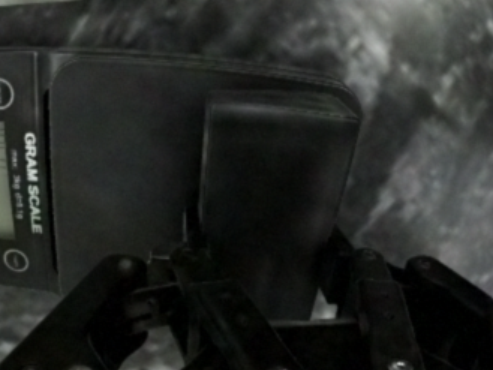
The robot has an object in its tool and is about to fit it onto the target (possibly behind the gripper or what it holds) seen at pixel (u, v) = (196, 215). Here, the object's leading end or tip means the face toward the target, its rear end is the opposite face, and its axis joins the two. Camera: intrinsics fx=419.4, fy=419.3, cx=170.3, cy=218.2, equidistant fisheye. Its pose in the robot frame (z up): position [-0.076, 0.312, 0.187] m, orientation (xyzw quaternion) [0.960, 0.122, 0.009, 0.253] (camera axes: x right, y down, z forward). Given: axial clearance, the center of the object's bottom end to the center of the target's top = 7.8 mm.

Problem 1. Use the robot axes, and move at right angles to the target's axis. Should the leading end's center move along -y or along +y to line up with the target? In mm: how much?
1.7 mm -y

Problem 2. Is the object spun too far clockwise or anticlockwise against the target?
anticlockwise

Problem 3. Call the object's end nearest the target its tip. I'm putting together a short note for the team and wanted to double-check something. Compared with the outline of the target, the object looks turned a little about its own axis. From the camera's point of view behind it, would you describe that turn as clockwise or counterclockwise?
Counterclockwise

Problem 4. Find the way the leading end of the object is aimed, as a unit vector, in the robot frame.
[-0.02, 0.00, -1.00]

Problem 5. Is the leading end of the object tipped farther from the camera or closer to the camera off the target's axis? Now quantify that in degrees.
0.6° closer

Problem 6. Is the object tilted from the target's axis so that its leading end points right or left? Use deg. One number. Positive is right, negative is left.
-1.0

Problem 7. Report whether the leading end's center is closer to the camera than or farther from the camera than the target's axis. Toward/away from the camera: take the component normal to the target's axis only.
Farther

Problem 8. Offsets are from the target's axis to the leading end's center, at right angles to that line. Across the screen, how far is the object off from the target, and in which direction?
22.7 mm to the right

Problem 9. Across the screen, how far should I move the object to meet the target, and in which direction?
22.7 mm to the left

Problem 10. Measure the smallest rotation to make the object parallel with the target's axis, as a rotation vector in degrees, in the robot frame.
[0, -1, 0]

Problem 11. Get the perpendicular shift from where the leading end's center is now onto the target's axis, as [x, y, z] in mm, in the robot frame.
[-24.1, -1.7, 0.0]

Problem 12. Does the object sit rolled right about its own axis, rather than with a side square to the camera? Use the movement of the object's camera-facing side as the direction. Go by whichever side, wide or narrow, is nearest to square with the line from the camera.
Yes

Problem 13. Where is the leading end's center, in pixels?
(252, 233)

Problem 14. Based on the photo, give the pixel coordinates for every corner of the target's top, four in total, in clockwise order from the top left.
(47, 56), (370, 89), (301, 330), (61, 310)

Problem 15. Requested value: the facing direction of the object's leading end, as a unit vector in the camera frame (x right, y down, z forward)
[0.02, -0.49, 0.87]

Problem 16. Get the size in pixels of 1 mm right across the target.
2.3

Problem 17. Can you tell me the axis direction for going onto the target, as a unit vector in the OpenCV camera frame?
[0.04, -0.49, 0.87]

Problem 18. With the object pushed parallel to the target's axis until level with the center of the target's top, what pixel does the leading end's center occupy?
(250, 224)
